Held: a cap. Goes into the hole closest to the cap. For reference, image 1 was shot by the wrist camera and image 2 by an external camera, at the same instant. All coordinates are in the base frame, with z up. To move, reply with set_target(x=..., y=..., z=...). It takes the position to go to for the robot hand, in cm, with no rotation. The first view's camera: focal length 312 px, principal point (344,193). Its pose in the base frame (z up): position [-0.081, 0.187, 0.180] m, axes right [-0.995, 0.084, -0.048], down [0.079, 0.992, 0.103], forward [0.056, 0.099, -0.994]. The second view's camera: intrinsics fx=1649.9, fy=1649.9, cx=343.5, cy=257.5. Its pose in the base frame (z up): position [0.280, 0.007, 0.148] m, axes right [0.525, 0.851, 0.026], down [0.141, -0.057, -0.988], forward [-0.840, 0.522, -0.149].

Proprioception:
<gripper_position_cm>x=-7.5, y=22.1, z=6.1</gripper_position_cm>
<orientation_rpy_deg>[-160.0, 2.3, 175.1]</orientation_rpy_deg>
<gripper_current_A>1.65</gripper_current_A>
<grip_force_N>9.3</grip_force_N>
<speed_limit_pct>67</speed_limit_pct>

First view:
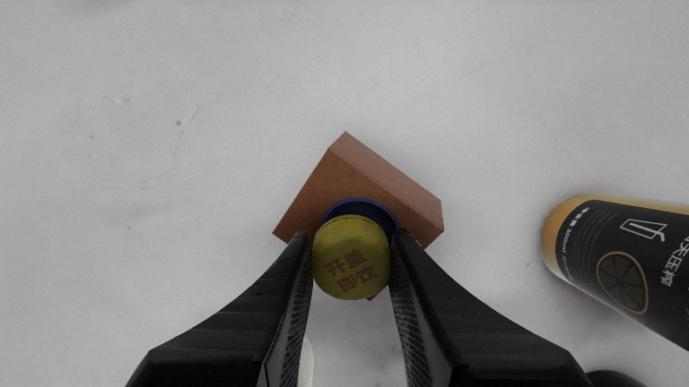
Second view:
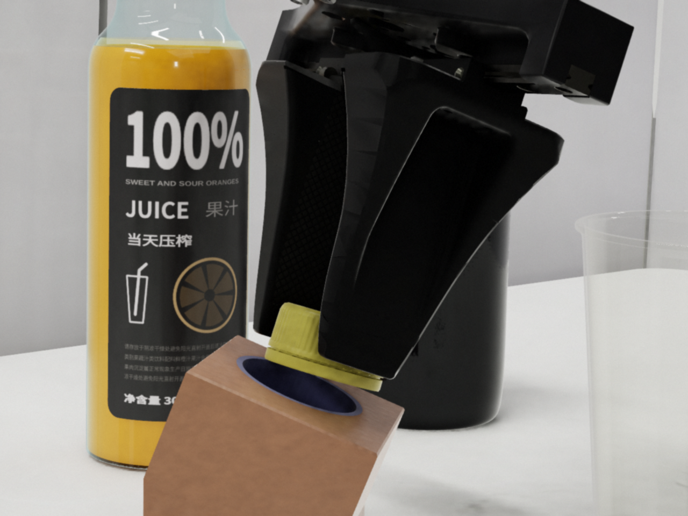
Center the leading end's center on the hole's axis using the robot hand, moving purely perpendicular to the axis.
set_target(x=-7.8, y=21.9, z=6.2)
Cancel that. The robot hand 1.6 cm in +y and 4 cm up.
set_target(x=-7.5, y=23.7, z=10.1)
